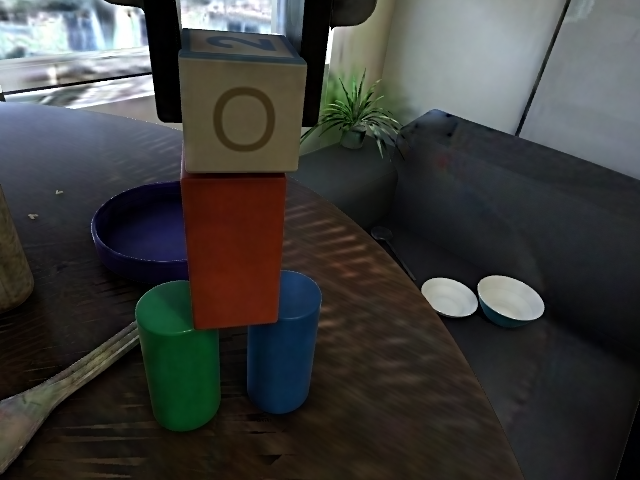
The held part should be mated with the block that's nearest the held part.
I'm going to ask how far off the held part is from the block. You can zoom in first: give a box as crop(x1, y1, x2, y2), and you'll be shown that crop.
crop(120, 0, 350, 230)
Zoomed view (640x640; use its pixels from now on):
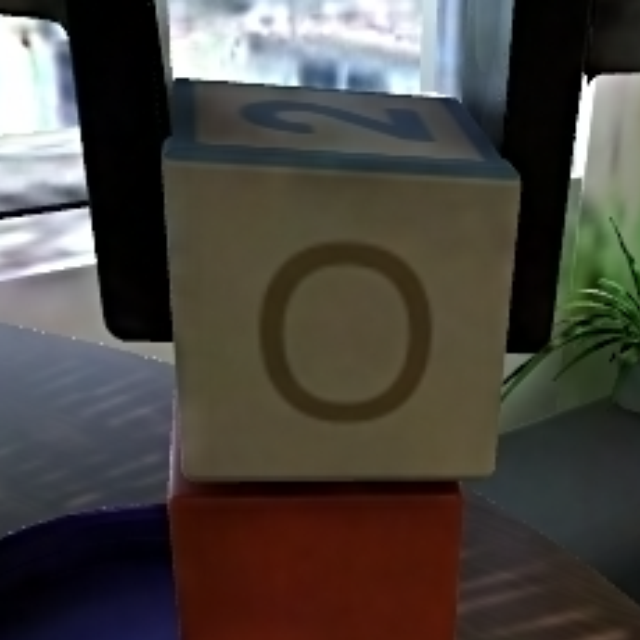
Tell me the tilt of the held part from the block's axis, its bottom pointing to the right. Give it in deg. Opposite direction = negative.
-1
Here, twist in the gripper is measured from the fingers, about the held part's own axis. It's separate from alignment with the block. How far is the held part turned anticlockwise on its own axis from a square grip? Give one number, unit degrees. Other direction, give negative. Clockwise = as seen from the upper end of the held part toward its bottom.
1
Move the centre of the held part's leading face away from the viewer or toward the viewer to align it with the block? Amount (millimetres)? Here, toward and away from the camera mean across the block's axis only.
0.9 mm away
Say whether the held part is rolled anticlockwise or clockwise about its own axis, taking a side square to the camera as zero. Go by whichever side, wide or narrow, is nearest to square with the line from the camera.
Anticlockwise
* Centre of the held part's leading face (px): (329, 420)
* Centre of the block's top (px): (311, 433)
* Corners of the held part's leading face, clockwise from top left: (182, 363), (446, 368), (495, 484), (182, 487)
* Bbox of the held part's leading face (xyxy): [182, 363, 495, 487]
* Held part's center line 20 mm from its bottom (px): (331, 232)
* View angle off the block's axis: 65°
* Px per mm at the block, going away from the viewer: 3.9
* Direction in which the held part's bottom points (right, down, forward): [-0.11, 0.81, 0.57]
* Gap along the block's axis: 2.0 mm
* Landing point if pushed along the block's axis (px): (330, 437)
